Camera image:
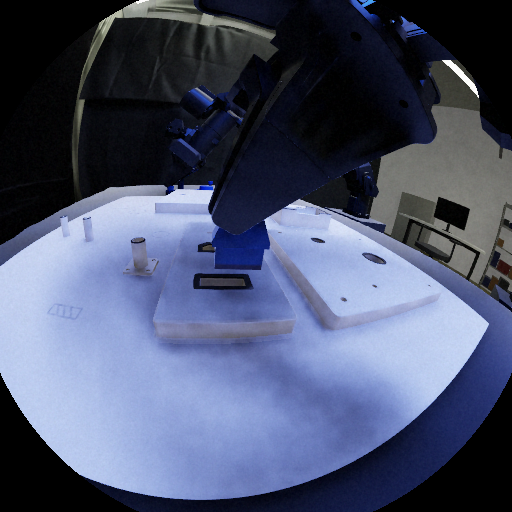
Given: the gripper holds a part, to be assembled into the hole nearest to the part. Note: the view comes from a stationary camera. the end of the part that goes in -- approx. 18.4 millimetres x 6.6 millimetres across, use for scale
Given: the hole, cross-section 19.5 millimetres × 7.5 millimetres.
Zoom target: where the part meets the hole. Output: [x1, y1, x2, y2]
[180, 150, 320, 290]
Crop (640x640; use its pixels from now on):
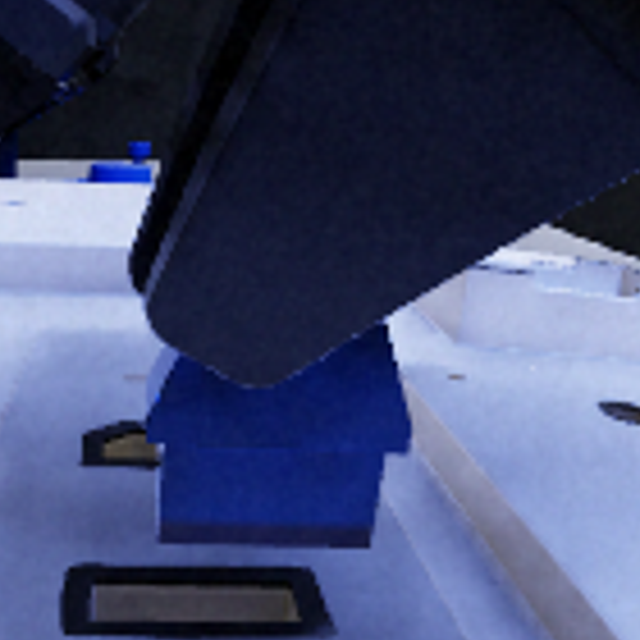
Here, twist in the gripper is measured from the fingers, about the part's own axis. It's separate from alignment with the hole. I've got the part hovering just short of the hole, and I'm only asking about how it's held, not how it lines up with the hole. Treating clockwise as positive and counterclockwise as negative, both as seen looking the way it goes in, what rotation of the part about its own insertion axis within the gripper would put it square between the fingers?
-6°
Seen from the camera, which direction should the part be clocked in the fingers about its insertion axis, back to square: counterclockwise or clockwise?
counterclockwise
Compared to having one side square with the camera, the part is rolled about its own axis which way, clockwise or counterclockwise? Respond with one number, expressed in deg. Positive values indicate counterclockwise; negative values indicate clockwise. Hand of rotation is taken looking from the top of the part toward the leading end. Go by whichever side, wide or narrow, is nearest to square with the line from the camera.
10
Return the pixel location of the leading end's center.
[261, 528]
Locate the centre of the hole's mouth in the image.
[194, 599]
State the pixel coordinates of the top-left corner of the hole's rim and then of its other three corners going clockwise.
[90, 576], [291, 579], [303, 622], [87, 620]
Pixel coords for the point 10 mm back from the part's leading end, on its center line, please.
[273, 421]
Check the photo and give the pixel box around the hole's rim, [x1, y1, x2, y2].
[87, 576, 303, 622]
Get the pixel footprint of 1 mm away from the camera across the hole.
5.8
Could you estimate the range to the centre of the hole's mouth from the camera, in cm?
8.3 cm
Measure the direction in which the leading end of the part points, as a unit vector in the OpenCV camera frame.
[-0.14, 0.91, 0.40]
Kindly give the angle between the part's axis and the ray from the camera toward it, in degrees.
63 degrees
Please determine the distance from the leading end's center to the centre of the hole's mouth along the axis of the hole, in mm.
8 mm
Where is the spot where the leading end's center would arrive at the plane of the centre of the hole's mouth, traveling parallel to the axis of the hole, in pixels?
[253, 607]
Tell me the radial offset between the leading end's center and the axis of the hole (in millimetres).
6 mm
